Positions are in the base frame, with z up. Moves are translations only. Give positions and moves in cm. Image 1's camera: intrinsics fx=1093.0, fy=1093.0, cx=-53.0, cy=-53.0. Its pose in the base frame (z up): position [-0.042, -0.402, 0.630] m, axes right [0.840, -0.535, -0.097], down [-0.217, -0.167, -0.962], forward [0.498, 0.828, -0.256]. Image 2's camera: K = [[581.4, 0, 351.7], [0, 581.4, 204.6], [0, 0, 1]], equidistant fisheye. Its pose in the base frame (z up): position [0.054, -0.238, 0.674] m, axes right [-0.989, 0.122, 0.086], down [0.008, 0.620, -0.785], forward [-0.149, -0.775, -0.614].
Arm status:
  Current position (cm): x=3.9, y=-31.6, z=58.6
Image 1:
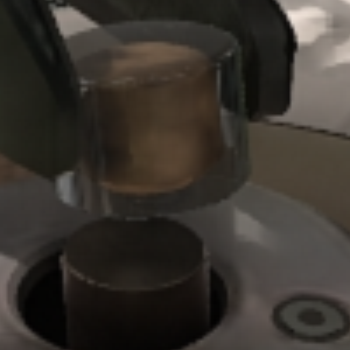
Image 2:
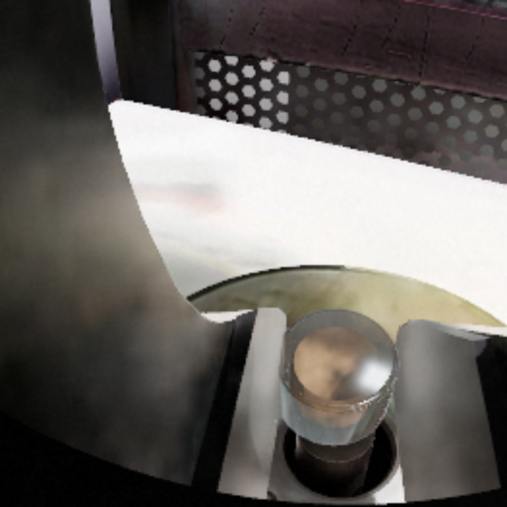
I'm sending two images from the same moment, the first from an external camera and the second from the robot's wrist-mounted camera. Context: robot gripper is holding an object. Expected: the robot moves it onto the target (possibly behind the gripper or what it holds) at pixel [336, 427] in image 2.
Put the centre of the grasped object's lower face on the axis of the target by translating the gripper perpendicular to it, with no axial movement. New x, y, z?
x=3.8, y=-31.4, z=58.6
